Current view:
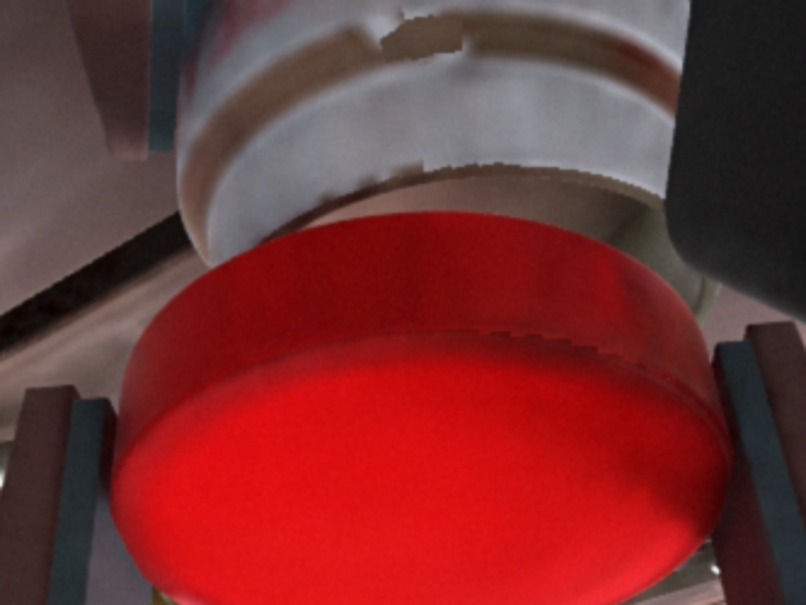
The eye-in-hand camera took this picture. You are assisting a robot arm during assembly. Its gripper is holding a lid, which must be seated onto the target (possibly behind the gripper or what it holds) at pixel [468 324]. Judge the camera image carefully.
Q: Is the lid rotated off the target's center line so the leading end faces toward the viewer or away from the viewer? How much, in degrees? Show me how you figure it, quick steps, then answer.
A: Leading end at (419, 411)
10 mm back along its center line: (425, 500)
If it were straight, that would be at (429, 507)
The difference has a component of 6.1 px toward the viewer
At about 4.06 px/mm, that's 6.1 / 4.06 = 1.5 mm
Its tail end leans asin(1.5 / 10) = 9° that way, so its leading end points away from the viewer
Final answer: 9° away

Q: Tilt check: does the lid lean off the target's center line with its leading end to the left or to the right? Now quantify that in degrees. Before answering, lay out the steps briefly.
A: Leading end at (419, 411)
10 mm back along its center line: (425, 500)
If it were straight, that would be at (429, 507)
The difference has a component of 2.2 px to the left
At about 10.81 px/mm, that's 2.2 / 10.81 = 0.2 mm
Its tail end leans asin(0.2 / 10) = 1° that way, so its leading end points to the right
Final answer: 1° right

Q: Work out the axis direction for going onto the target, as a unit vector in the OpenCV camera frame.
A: [-0.11, -0.88, 0.46]

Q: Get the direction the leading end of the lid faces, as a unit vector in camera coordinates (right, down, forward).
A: [-0.08, -0.80, 0.59]

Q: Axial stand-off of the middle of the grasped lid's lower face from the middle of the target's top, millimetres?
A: 9.2 mm

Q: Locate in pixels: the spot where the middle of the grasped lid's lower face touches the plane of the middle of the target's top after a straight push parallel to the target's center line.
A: (410, 330)
